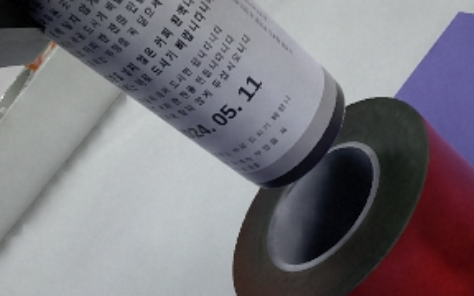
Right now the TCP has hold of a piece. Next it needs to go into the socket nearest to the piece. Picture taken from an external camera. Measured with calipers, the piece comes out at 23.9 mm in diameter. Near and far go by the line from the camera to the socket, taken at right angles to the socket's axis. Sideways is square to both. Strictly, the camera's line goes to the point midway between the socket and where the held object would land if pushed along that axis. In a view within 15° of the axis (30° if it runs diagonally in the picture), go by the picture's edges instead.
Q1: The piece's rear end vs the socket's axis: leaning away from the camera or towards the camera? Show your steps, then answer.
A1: If it were straight, the piece would be seen about 63° from end-on
It's seen about 58° from end-on
Its rear end leans 63 - 58 = 5° towards the camera, so its leading end points away from the camera
Final answer: Towards
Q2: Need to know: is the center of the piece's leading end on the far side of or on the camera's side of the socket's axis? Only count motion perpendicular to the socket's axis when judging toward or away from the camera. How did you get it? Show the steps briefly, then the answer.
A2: Leading end at [298, 135], socket at [319, 204]
Gap along the axis ≈ 14.6 mm
Pushed straight in, it lands at [349, 179]
Its miss has a component of 7.7 px towards the camera
Scale that way ≈ 2.73 px/mm
Offset = 7.7 / 2.73 = 2.8 mm
Final answer: Camera's side
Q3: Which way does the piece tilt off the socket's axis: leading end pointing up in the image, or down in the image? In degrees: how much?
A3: 1° up
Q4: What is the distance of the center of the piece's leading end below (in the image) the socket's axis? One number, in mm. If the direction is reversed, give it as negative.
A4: -7.5
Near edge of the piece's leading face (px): [328, 158]
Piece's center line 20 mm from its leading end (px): [217, 69]
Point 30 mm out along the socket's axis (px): [204, 114]
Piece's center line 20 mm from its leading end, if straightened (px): [215, 65]
